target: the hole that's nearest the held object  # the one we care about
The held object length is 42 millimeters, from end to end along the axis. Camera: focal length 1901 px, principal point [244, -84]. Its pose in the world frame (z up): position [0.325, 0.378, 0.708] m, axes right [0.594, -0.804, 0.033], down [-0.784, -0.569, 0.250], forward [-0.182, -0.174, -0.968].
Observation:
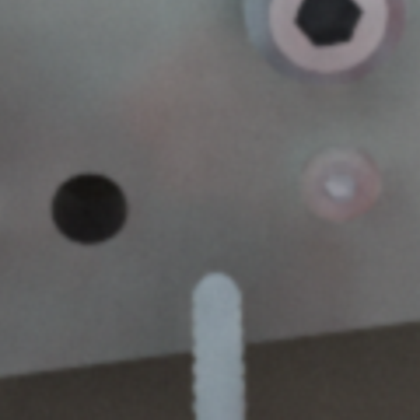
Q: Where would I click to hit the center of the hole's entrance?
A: [89, 209]
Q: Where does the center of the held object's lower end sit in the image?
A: [216, 289]
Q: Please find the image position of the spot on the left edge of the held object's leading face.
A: [192, 289]
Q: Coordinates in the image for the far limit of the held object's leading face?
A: [215, 309]
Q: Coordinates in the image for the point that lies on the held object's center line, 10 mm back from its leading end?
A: [219, 385]
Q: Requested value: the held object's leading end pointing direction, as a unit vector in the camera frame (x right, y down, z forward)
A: [-0.03, -0.44, 0.90]
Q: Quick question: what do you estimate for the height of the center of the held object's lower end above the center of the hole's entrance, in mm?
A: 23 mm
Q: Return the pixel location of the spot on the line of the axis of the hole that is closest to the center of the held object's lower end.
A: [74, 341]
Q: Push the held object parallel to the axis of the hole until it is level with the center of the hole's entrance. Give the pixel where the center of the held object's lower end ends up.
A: [211, 164]
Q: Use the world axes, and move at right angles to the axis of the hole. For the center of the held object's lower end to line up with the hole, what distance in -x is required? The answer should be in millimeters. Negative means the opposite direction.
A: 9
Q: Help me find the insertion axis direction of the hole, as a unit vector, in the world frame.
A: [0.00, 0.00, -1.00]
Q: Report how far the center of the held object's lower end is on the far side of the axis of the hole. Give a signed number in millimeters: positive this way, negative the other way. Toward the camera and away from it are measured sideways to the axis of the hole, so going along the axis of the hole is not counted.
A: -4
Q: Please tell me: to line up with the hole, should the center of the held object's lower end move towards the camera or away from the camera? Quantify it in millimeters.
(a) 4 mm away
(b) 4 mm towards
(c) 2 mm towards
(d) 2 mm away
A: a
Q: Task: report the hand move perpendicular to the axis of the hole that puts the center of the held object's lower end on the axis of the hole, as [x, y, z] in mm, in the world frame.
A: [-8.9, 5.7, 0.0]
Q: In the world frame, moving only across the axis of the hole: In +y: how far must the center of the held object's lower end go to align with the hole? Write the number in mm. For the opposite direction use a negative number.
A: 6
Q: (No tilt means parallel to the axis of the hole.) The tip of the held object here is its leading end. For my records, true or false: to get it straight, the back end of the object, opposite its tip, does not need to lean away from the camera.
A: True
